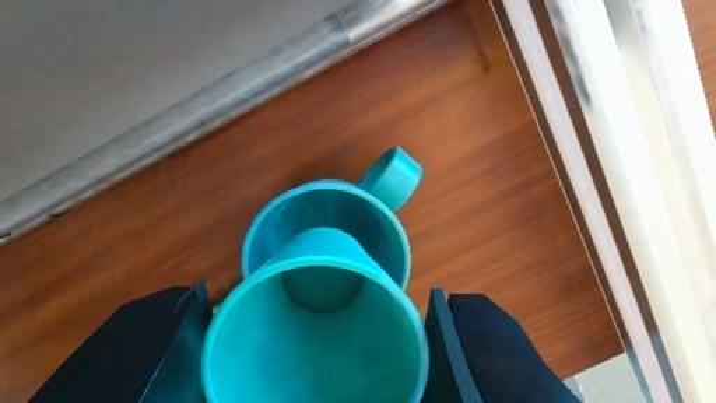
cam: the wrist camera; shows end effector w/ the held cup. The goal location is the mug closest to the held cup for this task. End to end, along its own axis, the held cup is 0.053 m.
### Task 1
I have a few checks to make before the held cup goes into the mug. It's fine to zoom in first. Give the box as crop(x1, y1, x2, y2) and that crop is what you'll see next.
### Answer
crop(110, 53, 460, 403)
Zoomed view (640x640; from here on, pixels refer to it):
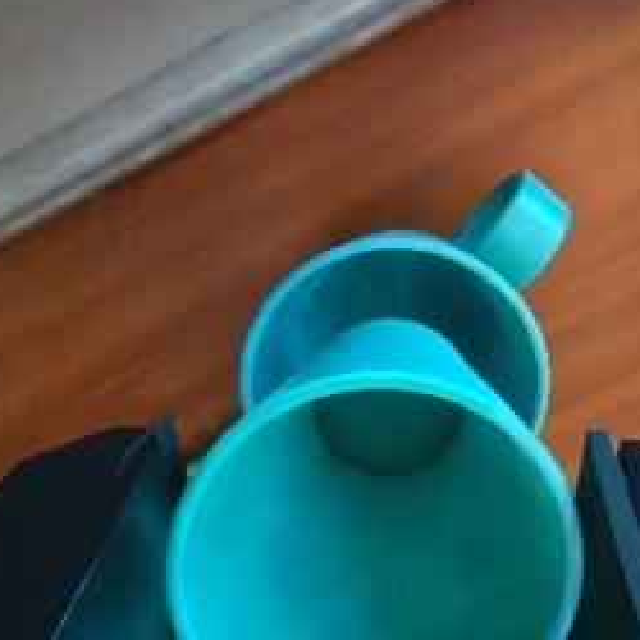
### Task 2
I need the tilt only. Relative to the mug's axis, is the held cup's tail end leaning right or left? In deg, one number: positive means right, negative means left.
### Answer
0.6
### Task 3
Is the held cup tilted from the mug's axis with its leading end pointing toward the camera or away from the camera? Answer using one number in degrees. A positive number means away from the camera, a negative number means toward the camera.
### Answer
6.8
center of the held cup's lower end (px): (389, 398)
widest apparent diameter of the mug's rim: 291 px
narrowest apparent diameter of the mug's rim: 265 px
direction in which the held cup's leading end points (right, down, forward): [-0.08, -0.14, 0.99]
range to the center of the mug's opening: 12.4 cm
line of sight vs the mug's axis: 25.1°
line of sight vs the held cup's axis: 19.1°
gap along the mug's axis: 4.6 mm
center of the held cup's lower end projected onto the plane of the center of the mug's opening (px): (390, 387)
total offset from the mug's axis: 1.2 mm
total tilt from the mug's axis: 6.8°
